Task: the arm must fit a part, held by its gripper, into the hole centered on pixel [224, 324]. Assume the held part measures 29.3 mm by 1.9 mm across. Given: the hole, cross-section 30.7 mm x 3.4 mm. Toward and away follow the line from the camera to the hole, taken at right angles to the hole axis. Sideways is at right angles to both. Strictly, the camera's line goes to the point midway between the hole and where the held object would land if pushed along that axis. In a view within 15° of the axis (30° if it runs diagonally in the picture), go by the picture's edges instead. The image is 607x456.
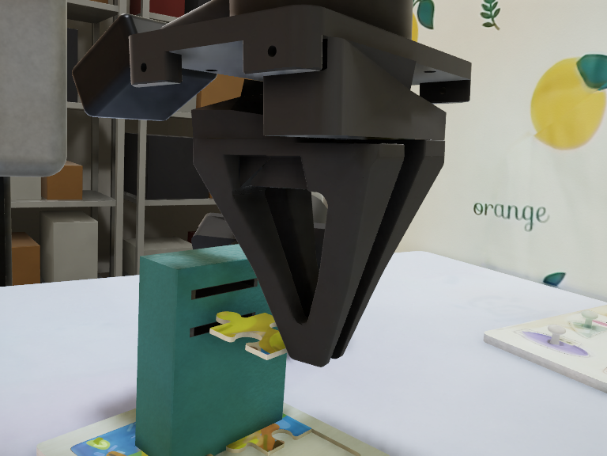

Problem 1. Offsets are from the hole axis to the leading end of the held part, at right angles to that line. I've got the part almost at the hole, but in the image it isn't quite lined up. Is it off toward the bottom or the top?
top

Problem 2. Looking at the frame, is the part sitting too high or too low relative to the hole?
Too high

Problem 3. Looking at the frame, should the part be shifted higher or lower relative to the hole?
Lower

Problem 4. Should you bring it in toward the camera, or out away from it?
Out away from it

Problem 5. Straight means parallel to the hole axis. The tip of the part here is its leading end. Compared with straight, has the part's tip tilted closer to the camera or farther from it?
Closer to the camera.
